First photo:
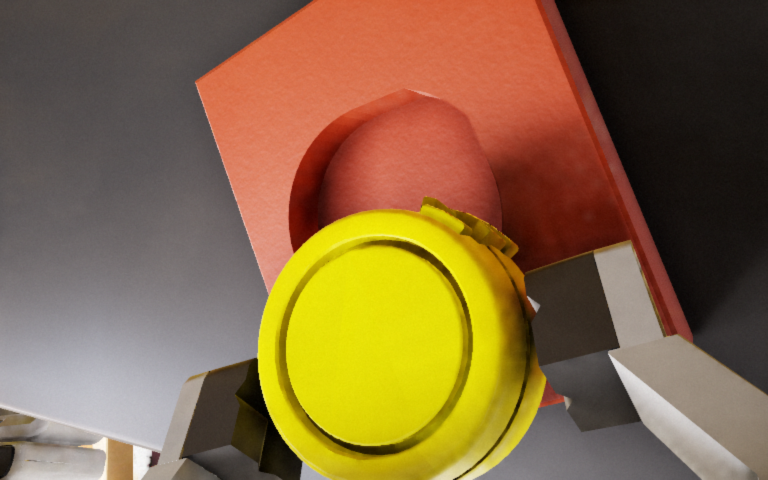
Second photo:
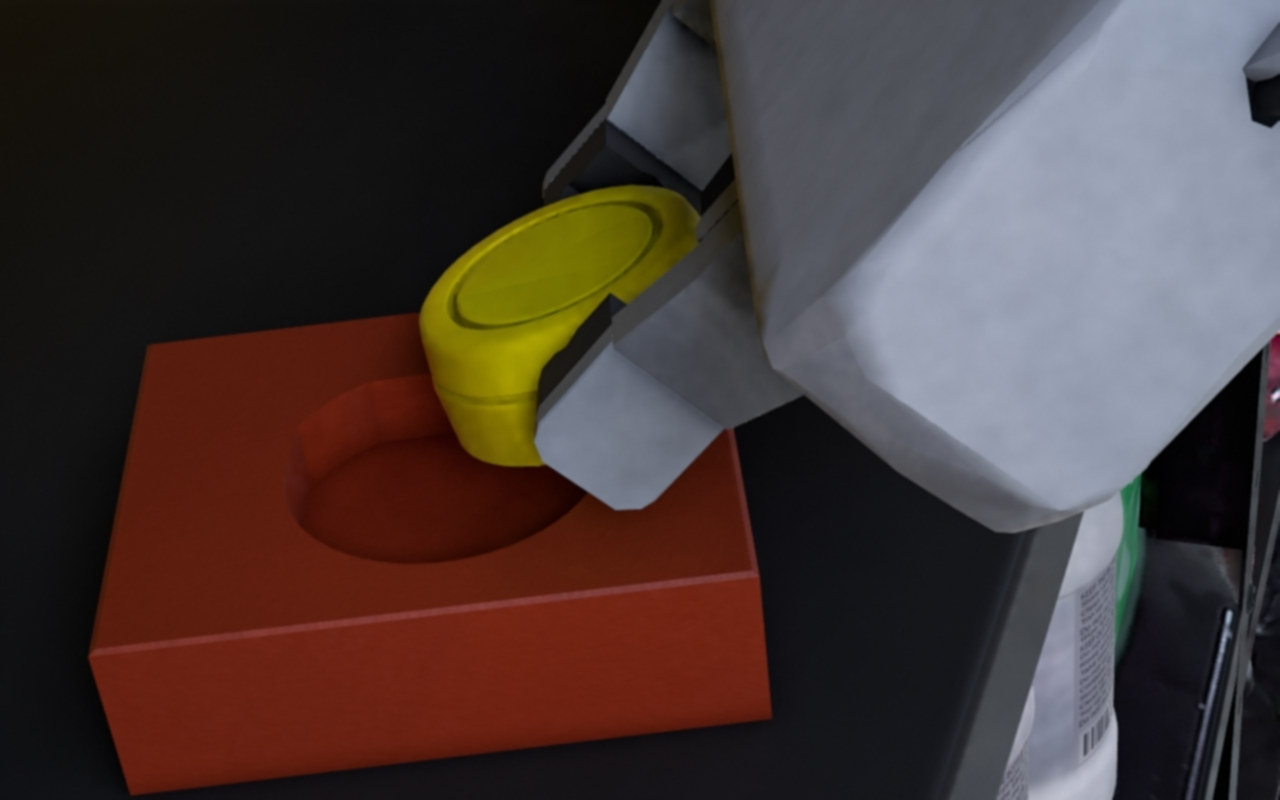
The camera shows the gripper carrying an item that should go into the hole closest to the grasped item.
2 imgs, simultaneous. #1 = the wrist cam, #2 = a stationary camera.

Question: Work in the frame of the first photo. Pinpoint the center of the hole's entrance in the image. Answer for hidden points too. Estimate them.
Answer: [388, 215]
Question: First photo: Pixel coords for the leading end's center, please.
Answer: [420, 344]
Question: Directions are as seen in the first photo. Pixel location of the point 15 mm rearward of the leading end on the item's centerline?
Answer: [381, 336]
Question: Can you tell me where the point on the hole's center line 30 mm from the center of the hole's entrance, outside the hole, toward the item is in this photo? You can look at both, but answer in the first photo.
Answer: [295, 224]
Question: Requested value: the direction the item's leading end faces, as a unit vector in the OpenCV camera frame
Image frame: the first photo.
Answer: [0.44, 0.22, 0.87]
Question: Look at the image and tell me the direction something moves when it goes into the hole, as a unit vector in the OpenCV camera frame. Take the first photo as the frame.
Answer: [0.45, -0.08, 0.89]
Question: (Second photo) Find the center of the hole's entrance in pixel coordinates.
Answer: [438, 458]
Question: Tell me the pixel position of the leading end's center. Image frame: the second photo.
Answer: [599, 371]
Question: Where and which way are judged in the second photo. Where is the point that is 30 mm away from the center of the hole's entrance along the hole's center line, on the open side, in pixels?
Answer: [405, 276]
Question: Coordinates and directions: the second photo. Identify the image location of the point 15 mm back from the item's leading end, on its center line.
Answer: [556, 280]
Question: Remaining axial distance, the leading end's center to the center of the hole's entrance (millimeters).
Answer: 9.9 mm
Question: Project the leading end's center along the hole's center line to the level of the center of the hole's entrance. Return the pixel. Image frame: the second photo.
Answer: [606, 429]
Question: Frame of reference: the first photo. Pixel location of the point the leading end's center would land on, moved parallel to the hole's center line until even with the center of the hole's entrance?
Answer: [441, 331]
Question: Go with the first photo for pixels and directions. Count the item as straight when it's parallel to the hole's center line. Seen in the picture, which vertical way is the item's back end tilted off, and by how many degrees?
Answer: Up, 17°
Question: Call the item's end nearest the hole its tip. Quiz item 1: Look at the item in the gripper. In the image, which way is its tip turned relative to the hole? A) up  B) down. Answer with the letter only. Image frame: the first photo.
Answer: B
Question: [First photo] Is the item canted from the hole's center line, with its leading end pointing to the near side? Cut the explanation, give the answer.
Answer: No
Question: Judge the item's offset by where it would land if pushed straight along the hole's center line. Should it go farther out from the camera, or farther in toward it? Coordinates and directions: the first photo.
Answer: Farther out from the camera, 3.5 mm.
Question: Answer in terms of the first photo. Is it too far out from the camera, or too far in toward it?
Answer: Too far in toward the camera, 3.5 mm.
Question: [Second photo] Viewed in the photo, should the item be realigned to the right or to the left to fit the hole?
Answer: Left
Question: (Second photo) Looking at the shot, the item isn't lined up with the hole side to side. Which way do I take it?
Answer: Left
